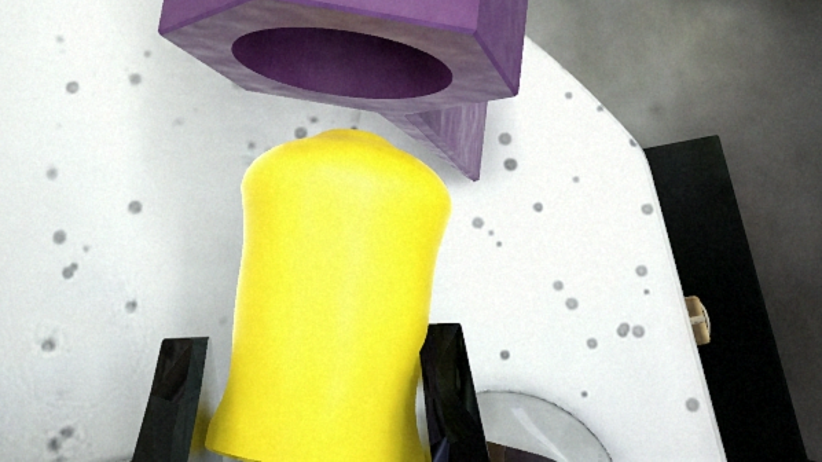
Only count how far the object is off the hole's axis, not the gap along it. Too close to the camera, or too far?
Too far.
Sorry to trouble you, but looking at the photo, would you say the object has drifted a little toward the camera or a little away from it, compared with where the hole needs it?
away
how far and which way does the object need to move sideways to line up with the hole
3.5 mm left
